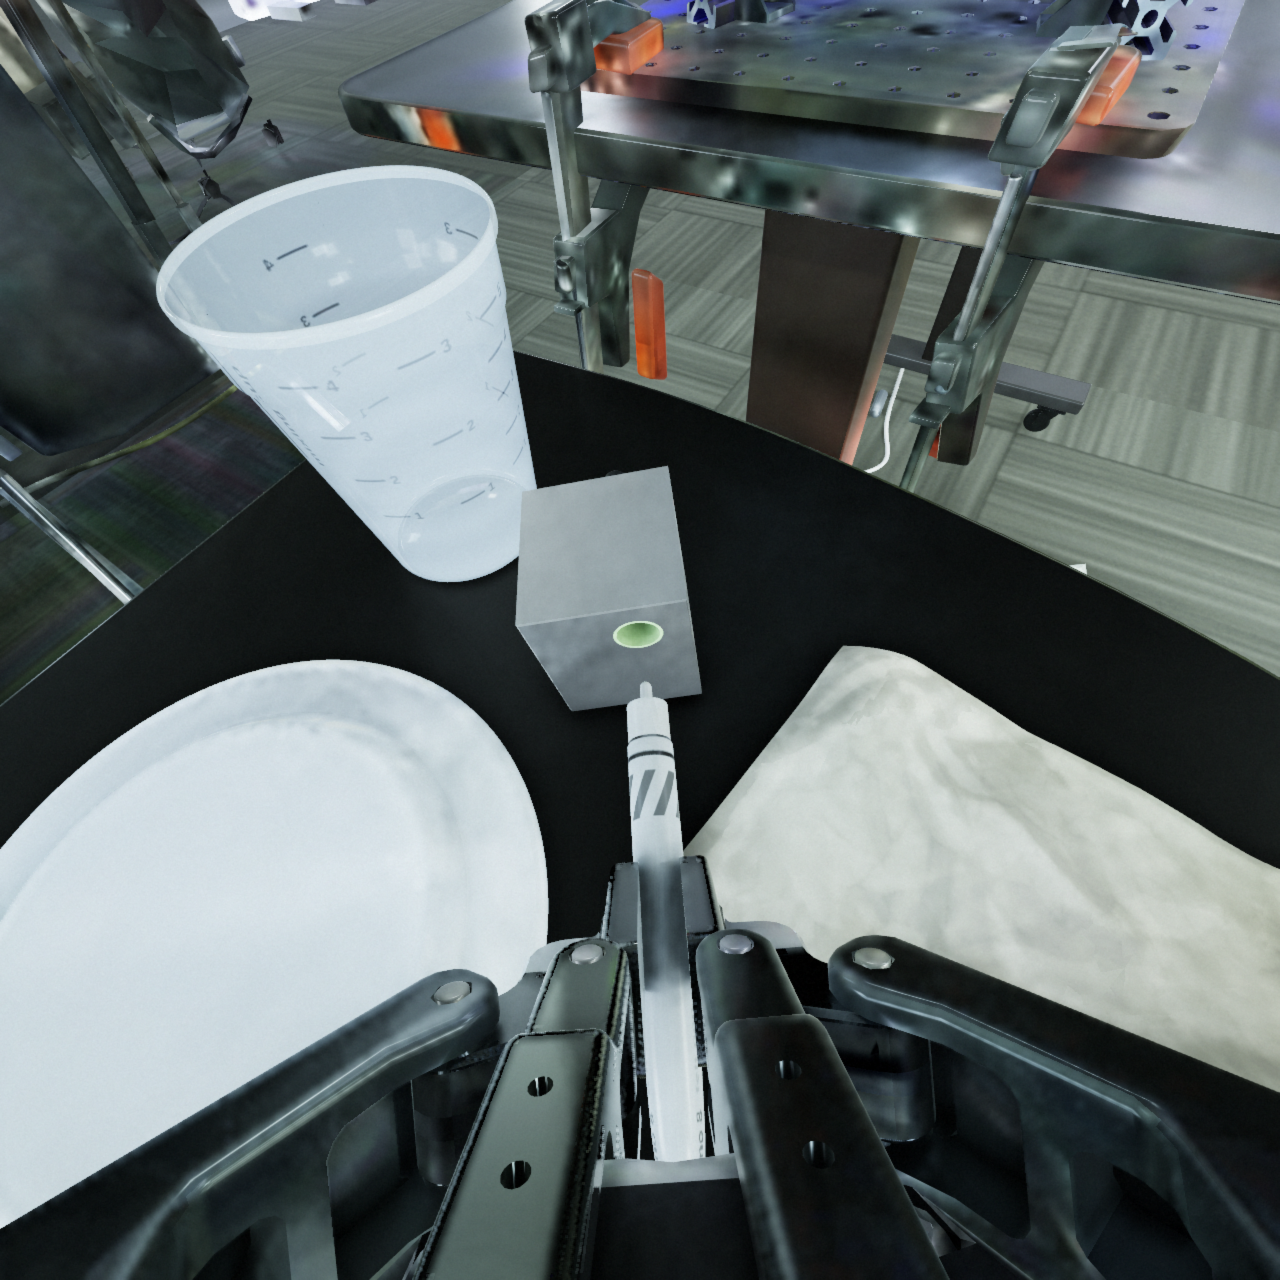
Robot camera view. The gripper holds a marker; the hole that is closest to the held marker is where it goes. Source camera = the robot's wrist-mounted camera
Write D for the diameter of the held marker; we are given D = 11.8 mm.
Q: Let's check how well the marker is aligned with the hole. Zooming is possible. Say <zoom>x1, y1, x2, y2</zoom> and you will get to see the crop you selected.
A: <zoom>490, 590, 810, 910</zoom>
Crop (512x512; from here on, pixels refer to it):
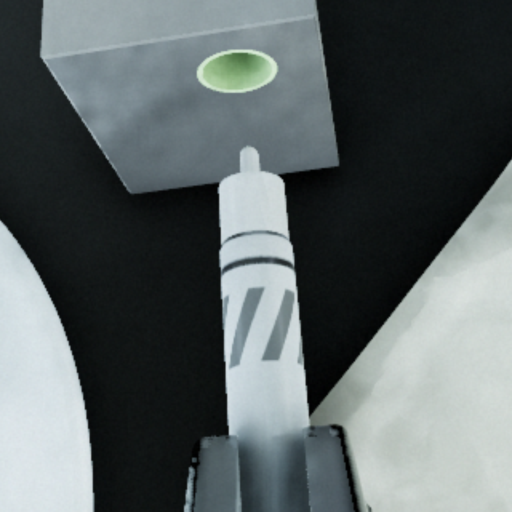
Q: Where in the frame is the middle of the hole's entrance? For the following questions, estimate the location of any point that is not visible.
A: (237, 71)
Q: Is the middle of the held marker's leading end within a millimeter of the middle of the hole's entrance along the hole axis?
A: No
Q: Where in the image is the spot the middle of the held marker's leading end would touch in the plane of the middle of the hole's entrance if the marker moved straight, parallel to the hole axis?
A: (242, 79)
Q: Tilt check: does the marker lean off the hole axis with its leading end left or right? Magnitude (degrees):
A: Right, 1 degree
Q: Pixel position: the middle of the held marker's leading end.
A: (248, 147)
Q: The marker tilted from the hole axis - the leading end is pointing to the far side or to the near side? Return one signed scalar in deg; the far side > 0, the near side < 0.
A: +1
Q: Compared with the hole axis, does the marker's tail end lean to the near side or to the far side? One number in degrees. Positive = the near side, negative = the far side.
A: +1
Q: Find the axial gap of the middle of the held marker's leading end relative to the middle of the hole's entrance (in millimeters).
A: 13.9 mm
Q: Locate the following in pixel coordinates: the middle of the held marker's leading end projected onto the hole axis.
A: (243, 140)
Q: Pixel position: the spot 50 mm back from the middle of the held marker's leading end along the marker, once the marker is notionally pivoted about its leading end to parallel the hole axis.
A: (275, 455)
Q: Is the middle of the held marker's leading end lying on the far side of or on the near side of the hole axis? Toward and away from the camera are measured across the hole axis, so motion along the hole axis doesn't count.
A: Far side
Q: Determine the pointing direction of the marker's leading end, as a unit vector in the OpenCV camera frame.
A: [-0.06, -0.84, 0.54]
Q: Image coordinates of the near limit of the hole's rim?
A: (235, 52)
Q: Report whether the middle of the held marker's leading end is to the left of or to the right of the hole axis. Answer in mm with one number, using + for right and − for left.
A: +0.9
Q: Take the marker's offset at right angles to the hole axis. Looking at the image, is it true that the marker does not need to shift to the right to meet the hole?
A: Yes
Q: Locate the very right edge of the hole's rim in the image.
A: (272, 68)
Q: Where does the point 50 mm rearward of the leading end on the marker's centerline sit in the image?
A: (271, 454)
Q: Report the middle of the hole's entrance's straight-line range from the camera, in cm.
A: 16.3 cm
